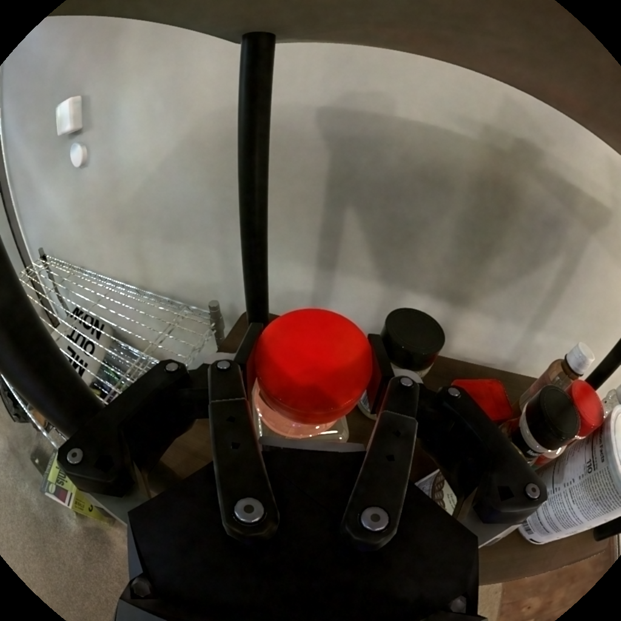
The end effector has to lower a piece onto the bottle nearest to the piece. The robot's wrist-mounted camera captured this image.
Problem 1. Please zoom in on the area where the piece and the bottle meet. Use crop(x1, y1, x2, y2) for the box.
crop(230, 300, 400, 470)
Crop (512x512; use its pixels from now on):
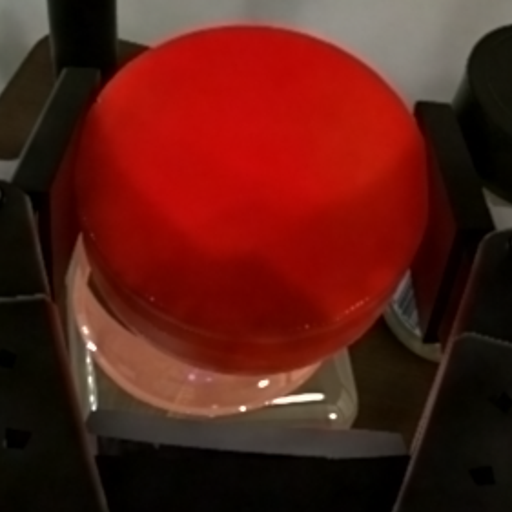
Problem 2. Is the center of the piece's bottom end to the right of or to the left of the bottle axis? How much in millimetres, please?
Right, 5.3 mm
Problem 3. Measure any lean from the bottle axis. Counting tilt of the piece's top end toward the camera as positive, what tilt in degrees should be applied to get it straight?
-9°
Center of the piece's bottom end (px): (246, 220)
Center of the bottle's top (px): (208, 288)
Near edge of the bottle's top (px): (190, 412)
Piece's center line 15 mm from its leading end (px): (253, 176)
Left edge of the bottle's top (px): (74, 268)
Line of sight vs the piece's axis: 27 degrees
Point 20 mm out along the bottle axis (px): (214, 230)
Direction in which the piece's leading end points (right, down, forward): [-0.07, 0.64, 0.76]
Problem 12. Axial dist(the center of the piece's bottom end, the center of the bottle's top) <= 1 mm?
No
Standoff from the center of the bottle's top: 24.4 mm
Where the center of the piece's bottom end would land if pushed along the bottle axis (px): (235, 292)
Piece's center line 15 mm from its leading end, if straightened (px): (255, 164)
